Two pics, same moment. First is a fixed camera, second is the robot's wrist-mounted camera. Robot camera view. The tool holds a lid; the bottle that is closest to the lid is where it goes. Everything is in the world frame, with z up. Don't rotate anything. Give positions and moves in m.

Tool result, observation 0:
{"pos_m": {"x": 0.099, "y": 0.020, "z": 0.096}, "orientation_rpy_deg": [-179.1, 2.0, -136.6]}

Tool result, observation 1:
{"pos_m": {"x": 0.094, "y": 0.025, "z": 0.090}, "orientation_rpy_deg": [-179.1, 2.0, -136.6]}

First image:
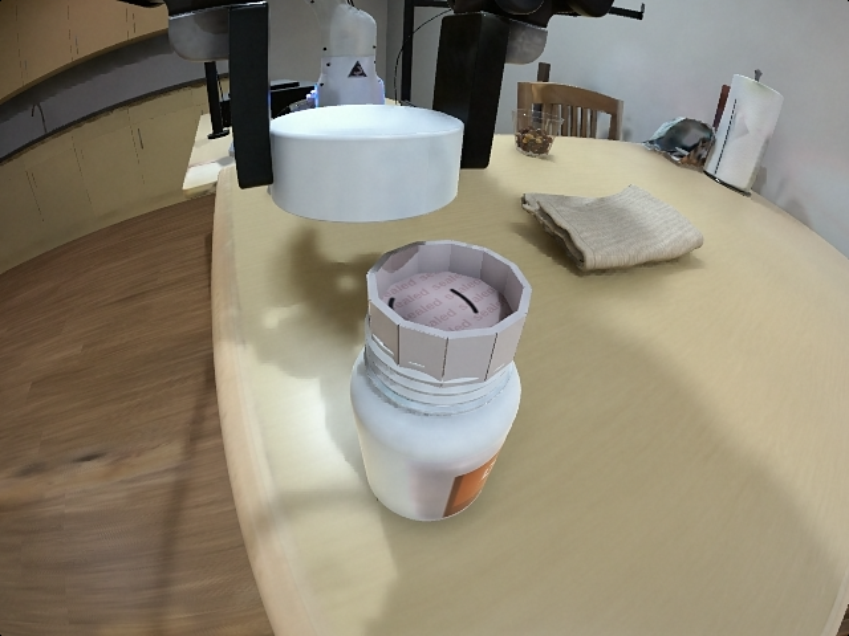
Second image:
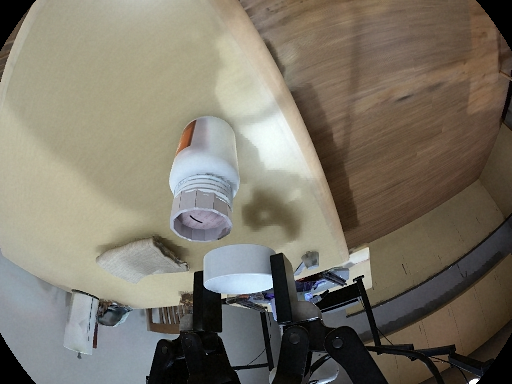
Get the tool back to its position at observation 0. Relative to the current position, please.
{"x": 0.005, "y": -0.005, "z": 0.006}

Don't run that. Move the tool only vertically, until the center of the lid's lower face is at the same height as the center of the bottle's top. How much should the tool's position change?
{"x": 0.000, "y": 0.000, "z": -0.017}

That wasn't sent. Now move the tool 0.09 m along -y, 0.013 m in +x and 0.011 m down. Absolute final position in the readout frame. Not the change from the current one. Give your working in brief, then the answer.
Now at {"x": 0.094, "y": 0.025, "z": 0.090}
Move by {"x": 0.013, "y": -0.090, "z": -0.011}
x: 0.094 + 0.013 = 0.107
y: 0.025 - 0.090 = -0.065
z: 0.090 - 0.011 = 0.079
Final answer: {"x": 0.107, "y": -0.065, "z": 0.079}
